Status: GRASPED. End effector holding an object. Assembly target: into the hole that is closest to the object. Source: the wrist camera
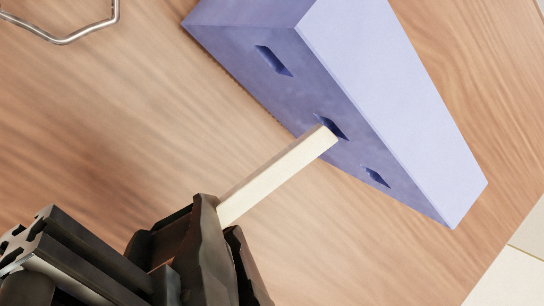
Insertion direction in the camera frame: [0.62, -0.78, 0.08]
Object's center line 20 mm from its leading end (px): (282, 167)
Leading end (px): (330, 130)

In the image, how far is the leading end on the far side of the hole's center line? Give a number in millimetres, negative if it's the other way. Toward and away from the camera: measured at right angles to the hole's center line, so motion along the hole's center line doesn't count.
-5

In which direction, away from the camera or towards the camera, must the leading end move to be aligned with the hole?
Away
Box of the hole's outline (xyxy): [312, 112, 350, 141]
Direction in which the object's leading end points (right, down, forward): [0.79, -0.62, 0.06]
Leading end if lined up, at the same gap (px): (327, 131)

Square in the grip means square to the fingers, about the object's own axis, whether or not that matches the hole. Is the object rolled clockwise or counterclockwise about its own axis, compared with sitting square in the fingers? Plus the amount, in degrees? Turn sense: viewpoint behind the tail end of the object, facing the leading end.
15 degrees counterclockwise

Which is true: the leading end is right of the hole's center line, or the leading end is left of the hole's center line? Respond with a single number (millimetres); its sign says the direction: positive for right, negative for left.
0
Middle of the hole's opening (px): (331, 127)

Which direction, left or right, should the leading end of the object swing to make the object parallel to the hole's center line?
Left

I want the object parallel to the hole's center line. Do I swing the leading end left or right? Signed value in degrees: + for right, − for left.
-13
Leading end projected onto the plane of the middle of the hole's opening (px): (334, 125)
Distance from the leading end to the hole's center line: 5 mm
